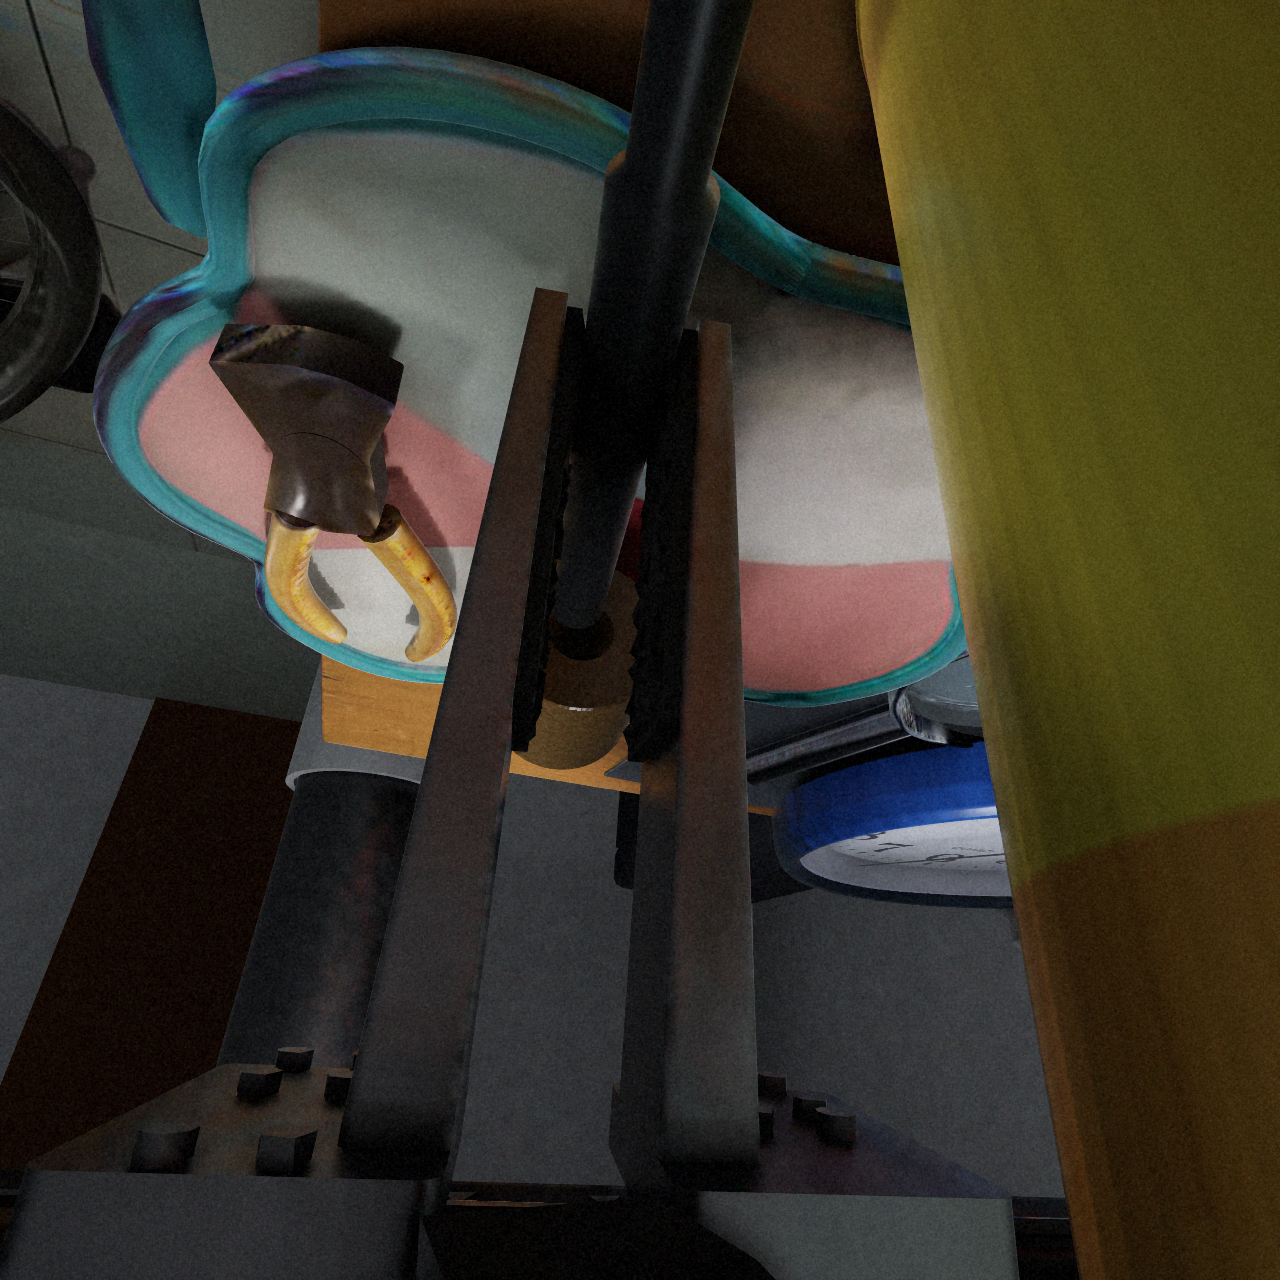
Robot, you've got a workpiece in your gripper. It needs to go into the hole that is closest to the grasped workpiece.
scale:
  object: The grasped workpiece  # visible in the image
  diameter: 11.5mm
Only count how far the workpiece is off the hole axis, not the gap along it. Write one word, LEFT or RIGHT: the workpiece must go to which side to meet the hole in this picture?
RIGHT

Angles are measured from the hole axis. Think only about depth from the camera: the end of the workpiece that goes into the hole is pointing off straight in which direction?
Away from the camera

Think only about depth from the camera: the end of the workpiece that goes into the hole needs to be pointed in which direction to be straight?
Toward the camera

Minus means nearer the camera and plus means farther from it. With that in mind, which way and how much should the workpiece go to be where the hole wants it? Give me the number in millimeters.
-1.5 mm

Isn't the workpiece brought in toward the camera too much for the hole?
No
